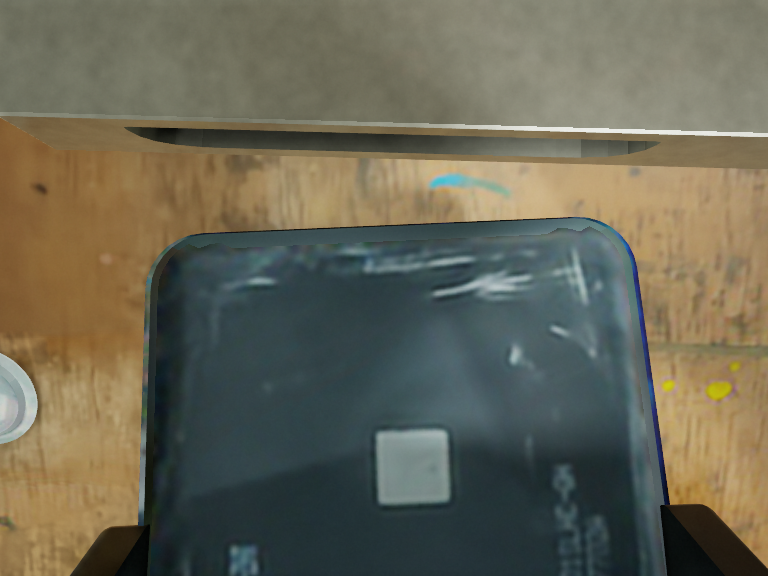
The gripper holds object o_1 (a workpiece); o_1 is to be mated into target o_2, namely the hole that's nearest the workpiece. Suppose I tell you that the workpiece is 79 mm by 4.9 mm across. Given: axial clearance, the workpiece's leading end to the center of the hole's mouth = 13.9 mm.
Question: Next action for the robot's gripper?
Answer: Tilt the workpiece's rear end 4° to the left and 9° further from the camera, pivoting on its leading end. Then slide it straight in.
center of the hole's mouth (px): (392, 143)
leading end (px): (390, 228)
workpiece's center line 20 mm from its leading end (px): (396, 348)
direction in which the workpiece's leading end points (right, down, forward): [-0.05, -0.97, 0.23]
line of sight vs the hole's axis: 74°
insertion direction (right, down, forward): [0.03, -1.00, 0.07]
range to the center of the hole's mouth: 11.5 cm
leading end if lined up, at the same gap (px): (389, 227)
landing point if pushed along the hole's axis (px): (392, 146)
